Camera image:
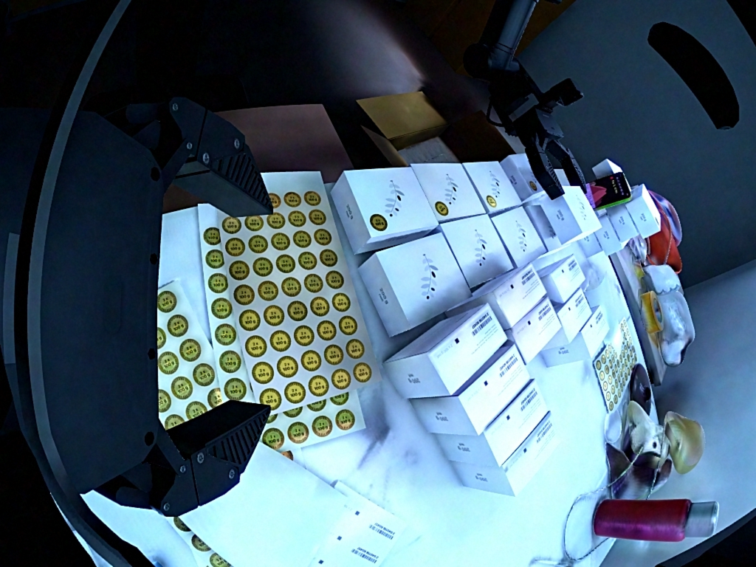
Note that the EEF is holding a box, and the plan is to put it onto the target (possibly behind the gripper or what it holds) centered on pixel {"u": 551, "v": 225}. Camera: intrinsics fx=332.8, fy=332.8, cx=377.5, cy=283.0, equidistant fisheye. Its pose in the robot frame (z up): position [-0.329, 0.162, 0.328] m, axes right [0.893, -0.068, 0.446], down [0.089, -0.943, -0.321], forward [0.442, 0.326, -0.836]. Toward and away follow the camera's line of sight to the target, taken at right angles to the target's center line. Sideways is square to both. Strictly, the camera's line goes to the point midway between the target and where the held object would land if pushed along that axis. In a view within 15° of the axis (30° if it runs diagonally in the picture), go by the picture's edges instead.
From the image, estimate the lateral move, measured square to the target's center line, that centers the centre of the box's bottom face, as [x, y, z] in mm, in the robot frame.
[-7.1, -2.8, 0.0]
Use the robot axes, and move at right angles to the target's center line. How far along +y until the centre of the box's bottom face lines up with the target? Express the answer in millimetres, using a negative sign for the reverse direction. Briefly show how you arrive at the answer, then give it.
Move toward the bottom of the picture ≈ -0.6 mm, along [0.44, -0.90, 0.00]
Move to the far side ≈ -7.6 mm, along [0.90, 0.44, 0.00]
y: -0.6 × -0.9 + -7.6 × 0.44 = -2.8 mm
Answer: -2.8
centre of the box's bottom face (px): (562, 220)
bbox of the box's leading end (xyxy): [537, 198, 583, 245]
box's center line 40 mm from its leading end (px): (578, 209)
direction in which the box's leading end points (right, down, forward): [-0.42, 0.36, 0.83]
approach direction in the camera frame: [-0.45, 0.32, 0.84]
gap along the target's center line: 22.7 mm
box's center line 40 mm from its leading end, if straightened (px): (579, 210)
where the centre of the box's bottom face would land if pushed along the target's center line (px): (552, 225)
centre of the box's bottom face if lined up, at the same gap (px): (560, 220)
